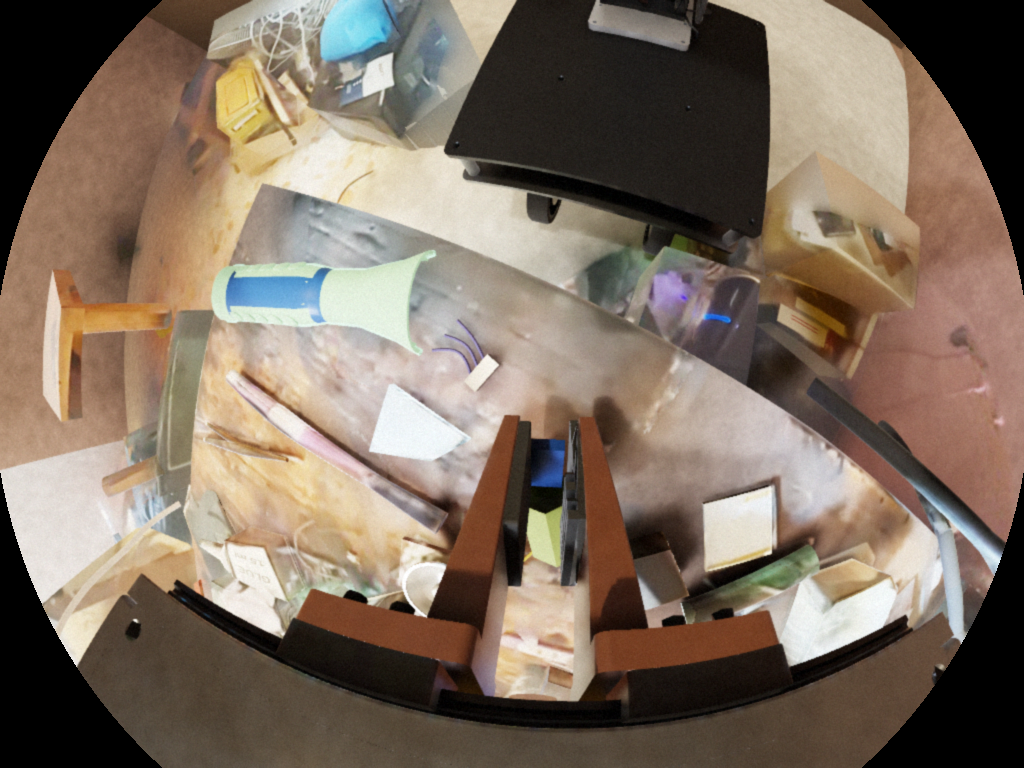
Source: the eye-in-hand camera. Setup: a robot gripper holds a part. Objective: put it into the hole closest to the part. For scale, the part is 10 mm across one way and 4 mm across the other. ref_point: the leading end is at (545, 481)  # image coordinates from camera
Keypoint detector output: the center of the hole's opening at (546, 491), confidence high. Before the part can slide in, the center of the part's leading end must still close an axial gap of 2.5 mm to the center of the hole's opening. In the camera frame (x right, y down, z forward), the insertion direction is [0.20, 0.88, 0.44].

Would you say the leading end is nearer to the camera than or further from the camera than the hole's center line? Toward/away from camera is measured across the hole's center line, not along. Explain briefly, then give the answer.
Leading end at (545, 481), hole at (546, 491)
Gap along the axis ≈ 2.5 mm
Pushed straight in, it lands at (546, 487)
Its miss has a component of 4.0 px further from the camera
Scale that way ≈ 2.16 px/mm
Offset = 4.0 / 2.16 = 1.9 mm
So: further
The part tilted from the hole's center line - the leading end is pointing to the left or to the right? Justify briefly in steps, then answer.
Leading end at (545, 481)
10 mm back along its center line: (546, 462)
If it were straight, that would be at (541, 457)
The difference has a component of 4.2 px to the right
At about 3.39 px/mm, that's 4.2 / 3.39 = 1.2 mm
Its tail end leans asin(1.2 / 10) = 7° that way, so its leading end points to the left
So: left
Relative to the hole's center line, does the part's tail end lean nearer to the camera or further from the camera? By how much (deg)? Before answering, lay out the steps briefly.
Leading end at (545, 481)
10 mm back along its center line: (546, 462)
If it were straight, that would be at (541, 457)
The difference has a component of 4.9 px nearer to the camera
At about 2.12 px/mm, that's 4.9 / 2.12 = 2.3 mm
Its tail end leans asin(2.3 / 10) = 13° that way, so its leading end points further from the camera
So: 13° nearer
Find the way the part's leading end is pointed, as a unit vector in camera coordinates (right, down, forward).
[0.06, 0.77, 0.64]
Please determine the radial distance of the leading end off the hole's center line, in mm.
1.9
